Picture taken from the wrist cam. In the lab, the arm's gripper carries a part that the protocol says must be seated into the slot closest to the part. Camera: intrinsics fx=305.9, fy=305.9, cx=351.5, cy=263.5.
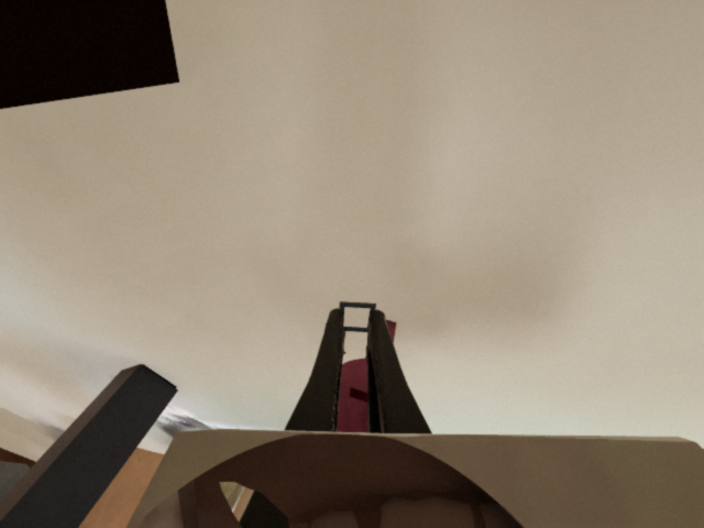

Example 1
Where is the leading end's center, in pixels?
(355, 330)
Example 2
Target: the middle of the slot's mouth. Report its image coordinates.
(366, 397)
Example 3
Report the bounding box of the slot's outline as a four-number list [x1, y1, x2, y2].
[347, 387, 385, 408]
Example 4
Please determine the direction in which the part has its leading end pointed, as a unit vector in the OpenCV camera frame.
[-0.05, 0.70, 0.71]
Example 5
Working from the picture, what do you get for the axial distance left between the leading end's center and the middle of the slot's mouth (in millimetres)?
35.0 mm
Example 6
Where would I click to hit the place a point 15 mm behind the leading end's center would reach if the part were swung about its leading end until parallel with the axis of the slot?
(357, 306)
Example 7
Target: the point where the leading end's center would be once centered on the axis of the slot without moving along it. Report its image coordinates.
(374, 354)
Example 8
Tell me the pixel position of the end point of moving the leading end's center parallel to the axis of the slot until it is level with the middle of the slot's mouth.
(350, 374)
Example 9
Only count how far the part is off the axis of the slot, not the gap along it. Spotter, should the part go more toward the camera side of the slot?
Yes
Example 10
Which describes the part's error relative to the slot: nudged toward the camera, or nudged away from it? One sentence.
It's nudged away from the camera.
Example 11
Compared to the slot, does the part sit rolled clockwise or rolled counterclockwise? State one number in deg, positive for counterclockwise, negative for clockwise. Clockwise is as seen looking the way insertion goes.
17
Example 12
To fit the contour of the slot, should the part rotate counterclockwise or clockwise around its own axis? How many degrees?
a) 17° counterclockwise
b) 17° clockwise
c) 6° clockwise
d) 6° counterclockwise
b
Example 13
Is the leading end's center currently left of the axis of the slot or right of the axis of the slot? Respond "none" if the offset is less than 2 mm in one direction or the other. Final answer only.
Left
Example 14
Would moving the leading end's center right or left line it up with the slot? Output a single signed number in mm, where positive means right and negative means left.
9.1
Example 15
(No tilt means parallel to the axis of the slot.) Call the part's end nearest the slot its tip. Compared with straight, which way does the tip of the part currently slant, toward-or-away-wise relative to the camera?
Away from the camera
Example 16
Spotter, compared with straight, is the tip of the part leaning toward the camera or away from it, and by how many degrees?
Away from the camera, 6°
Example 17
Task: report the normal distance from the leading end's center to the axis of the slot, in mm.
13.7 mm
